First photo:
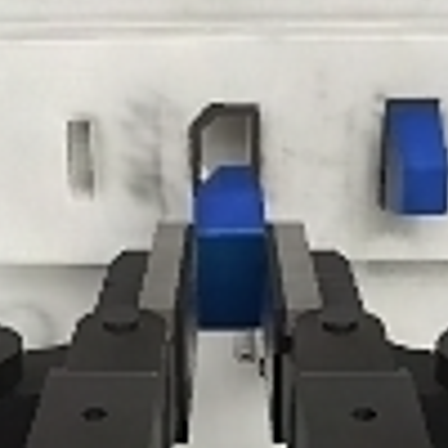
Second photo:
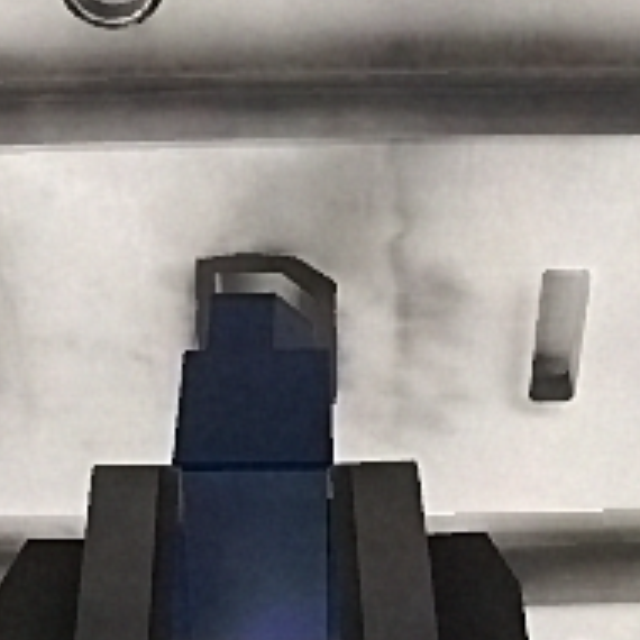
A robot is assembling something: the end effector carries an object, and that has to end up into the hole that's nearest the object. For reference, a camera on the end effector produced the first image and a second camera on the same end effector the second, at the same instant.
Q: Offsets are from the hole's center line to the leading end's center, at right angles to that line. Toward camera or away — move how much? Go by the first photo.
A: 5.4 mm toward the camera.

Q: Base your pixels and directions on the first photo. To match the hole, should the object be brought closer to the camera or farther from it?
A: Closer

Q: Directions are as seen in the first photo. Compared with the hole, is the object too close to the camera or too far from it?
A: Too far

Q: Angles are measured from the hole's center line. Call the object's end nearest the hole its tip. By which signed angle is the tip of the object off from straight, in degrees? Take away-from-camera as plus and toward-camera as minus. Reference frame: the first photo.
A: -5°
